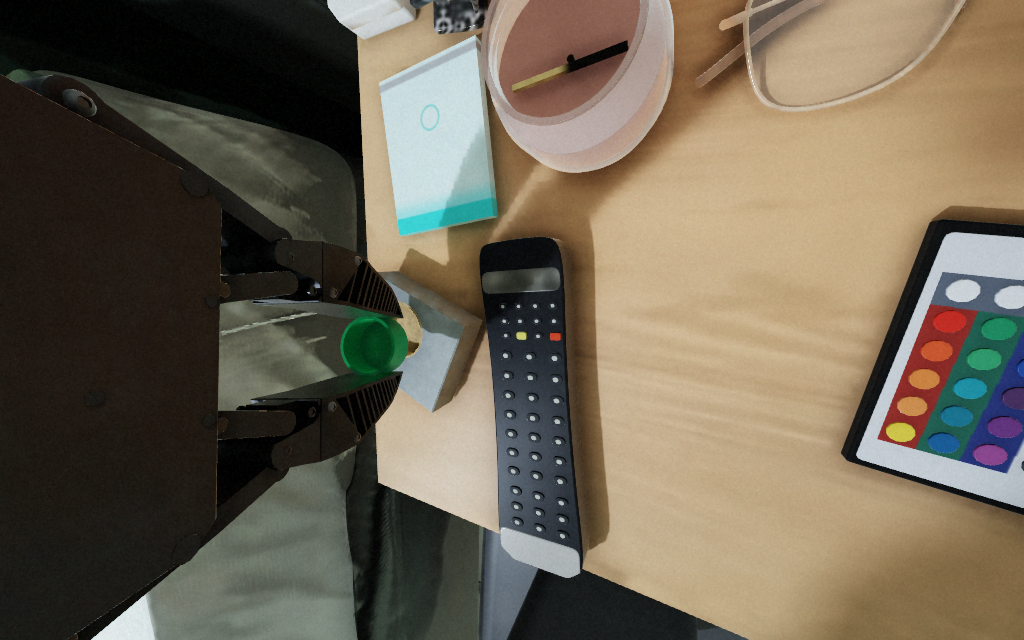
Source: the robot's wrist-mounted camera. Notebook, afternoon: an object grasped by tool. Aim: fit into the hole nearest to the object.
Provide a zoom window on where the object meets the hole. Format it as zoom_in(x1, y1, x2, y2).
zoom_in(320, 270, 480, 430)
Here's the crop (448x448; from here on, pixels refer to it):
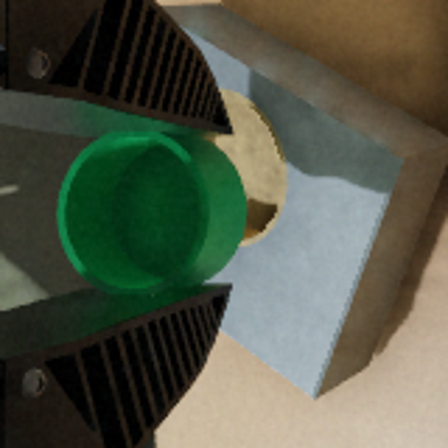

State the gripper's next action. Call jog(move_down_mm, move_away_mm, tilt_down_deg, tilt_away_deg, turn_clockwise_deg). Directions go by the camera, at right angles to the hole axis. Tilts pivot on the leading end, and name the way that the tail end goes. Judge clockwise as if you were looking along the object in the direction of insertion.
jog(-5.9, 6.5, 8, 17, 0)
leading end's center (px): (178, 210)
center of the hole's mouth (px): (223, 168)
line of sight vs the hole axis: 45 degrees
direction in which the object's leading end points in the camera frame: [0.19, 0.04, 0.98]
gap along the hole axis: 20.6 mm
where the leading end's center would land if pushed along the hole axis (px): (252, 188)
